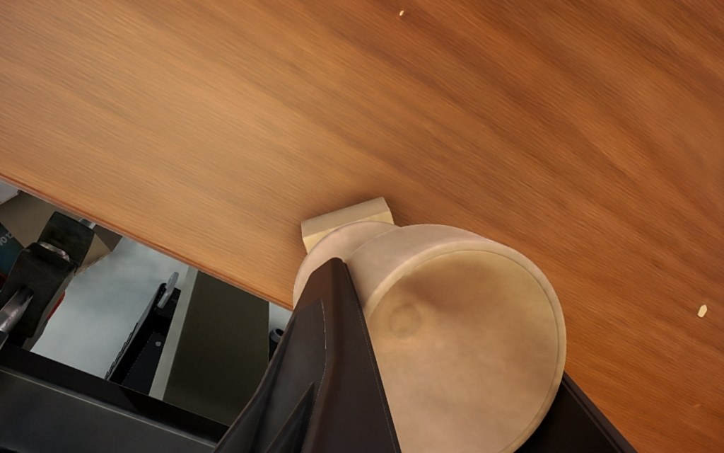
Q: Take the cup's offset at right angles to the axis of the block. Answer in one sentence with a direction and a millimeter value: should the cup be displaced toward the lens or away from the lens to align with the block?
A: It should be displaced 2.9 mm away from the lens.
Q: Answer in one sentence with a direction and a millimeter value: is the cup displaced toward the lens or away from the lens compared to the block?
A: It is displaced 2.9 mm toward the lens.
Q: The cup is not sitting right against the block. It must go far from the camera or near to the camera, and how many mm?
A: Far from the camera, by 2.9 mm.
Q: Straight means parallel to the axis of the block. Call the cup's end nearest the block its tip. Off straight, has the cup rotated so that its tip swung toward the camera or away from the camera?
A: Away from the camera
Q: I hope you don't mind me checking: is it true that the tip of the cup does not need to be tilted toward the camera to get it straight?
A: No
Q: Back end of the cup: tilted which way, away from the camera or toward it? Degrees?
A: Toward the camera, 10°
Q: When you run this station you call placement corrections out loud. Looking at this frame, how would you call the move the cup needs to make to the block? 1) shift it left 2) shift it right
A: 2
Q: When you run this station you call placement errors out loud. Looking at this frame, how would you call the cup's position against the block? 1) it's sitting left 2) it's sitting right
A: 1
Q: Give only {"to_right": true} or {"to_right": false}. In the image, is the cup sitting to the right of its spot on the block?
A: {"to_right": false}
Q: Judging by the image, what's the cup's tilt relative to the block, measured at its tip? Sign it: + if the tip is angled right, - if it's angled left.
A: -14°
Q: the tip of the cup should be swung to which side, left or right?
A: right
